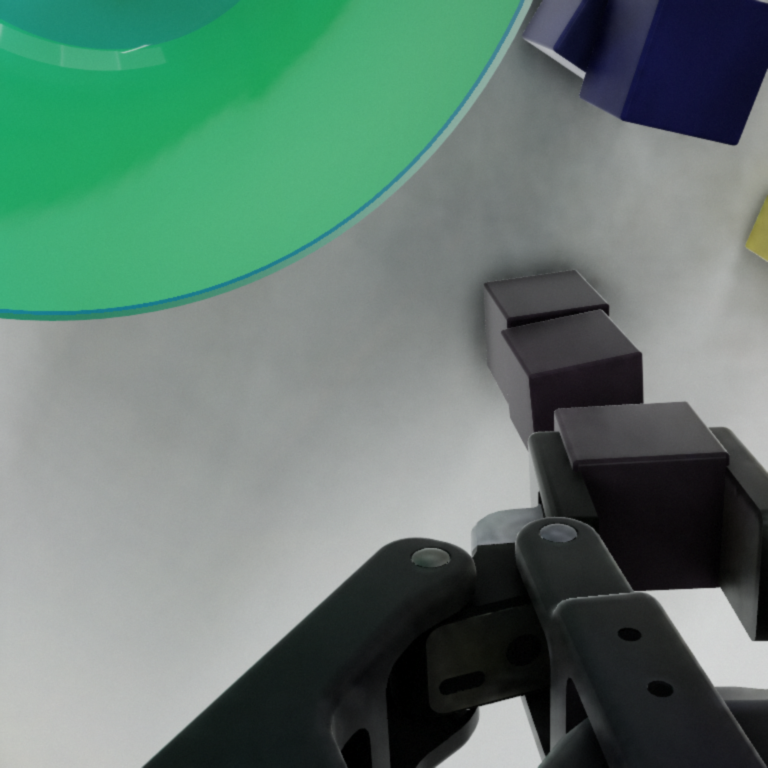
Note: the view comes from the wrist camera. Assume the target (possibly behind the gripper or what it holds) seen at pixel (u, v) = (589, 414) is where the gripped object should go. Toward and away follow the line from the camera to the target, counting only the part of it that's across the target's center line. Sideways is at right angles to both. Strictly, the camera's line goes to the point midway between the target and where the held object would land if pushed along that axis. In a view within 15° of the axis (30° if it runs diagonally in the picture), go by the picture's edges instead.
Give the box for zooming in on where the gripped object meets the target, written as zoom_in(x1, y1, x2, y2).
zoom_in(380, 260, 730, 610)
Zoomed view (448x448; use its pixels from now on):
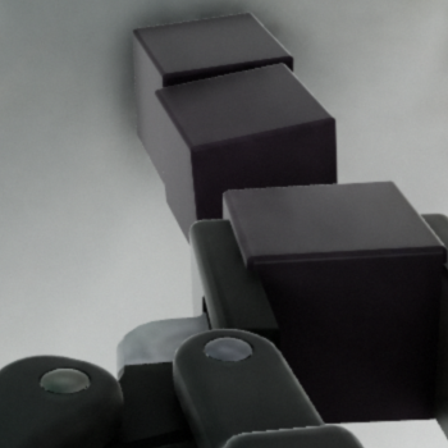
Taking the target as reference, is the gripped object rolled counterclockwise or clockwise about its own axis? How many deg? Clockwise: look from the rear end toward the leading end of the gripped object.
5° clockwise
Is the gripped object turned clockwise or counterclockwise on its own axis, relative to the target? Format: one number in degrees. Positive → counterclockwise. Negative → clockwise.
-5
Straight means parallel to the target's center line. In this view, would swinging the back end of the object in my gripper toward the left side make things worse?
Yes
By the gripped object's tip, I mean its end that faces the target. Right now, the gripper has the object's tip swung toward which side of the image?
Right
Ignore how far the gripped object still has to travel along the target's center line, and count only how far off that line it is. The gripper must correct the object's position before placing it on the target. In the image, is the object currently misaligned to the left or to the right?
To the left
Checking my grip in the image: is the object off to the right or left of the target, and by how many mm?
Left, 0.7 mm
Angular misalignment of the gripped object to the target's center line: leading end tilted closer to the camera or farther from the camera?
farther
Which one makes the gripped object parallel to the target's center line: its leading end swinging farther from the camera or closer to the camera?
closer
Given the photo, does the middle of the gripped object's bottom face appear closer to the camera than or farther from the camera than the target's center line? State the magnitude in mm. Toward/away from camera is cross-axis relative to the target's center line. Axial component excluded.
4.2 mm closer
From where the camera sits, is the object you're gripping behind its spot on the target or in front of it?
In front
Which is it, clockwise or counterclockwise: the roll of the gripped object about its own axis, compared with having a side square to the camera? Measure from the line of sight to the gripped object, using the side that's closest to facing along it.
clockwise
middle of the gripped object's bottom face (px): (307, 261)
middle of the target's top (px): (268, 198)
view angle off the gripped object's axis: 27°
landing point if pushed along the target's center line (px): (253, 183)
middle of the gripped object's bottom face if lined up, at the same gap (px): (323, 277)
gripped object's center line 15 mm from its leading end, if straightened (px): (346, 318)
